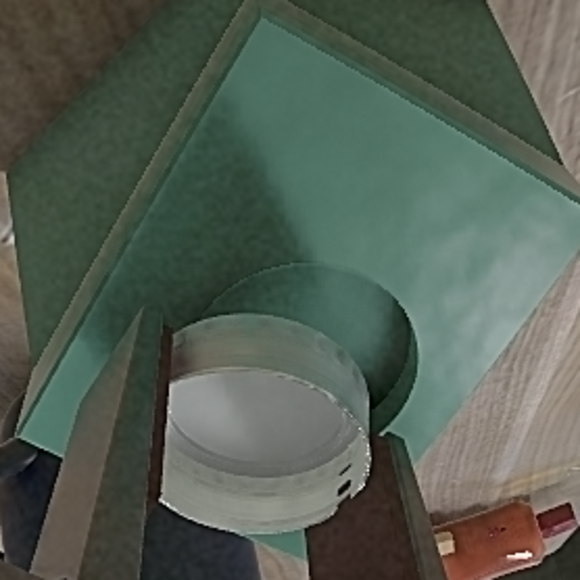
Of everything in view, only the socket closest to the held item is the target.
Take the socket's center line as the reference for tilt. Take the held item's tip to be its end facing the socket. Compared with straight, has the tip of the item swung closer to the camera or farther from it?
closer
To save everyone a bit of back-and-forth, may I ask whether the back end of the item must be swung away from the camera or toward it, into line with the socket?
Toward
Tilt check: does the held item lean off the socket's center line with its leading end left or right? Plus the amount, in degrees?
right, 8°
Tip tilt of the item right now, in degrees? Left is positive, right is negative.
-8°
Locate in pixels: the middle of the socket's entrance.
(302, 368)
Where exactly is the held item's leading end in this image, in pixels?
(255, 398)
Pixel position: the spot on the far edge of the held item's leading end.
(267, 473)
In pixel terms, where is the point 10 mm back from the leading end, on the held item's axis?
(249, 441)
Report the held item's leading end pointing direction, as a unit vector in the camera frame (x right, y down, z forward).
[0.12, -0.59, 0.80]
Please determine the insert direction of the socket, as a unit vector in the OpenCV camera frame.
[-0.01, -0.42, 0.91]
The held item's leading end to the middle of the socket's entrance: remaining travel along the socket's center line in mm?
8.6 mm
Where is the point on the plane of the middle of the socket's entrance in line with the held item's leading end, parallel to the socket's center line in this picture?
(253, 371)
